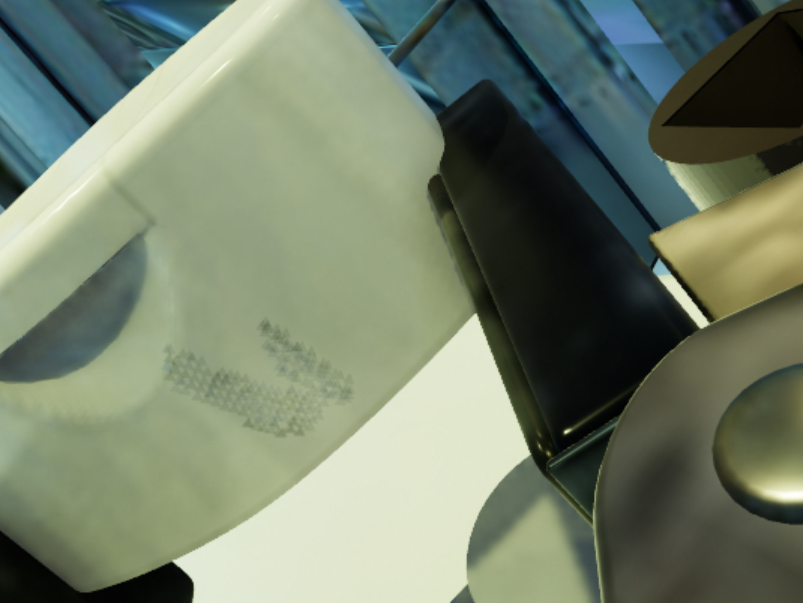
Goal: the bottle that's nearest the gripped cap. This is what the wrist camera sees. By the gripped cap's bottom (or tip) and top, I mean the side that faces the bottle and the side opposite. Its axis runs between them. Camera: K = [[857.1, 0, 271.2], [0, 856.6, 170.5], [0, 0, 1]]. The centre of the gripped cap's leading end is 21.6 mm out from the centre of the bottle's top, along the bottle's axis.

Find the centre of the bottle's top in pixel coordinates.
(560, 522)

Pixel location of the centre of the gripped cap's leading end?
(275, 374)

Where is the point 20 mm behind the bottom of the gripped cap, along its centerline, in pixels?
(96, 203)

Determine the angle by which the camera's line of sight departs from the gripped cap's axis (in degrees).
67 deg

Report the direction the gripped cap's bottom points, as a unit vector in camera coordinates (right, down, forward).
[0.67, 0.70, 0.24]

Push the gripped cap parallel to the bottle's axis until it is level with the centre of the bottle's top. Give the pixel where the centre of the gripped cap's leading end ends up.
(441, 550)

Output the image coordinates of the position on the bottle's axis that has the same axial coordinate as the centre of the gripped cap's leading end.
(382, 324)

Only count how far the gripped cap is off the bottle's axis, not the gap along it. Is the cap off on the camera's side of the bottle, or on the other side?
the other side

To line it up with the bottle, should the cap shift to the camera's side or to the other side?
the camera's side
